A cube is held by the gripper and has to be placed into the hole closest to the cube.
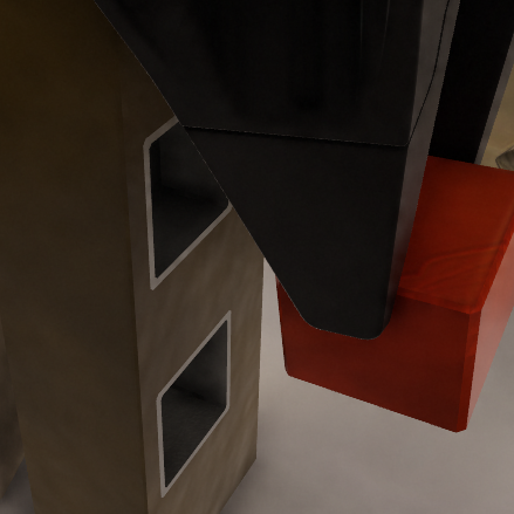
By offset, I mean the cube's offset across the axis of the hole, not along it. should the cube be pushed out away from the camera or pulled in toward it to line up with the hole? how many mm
pushed out away from the camera, 15.5 mm

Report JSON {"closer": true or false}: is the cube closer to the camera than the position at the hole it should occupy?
{"closer": true}

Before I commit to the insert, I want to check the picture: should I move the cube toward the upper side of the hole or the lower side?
Move it toward the upper side in the picture.

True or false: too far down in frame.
True

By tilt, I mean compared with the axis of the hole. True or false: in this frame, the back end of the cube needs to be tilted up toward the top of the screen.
False

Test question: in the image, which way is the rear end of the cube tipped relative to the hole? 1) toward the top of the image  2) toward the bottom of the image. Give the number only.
1
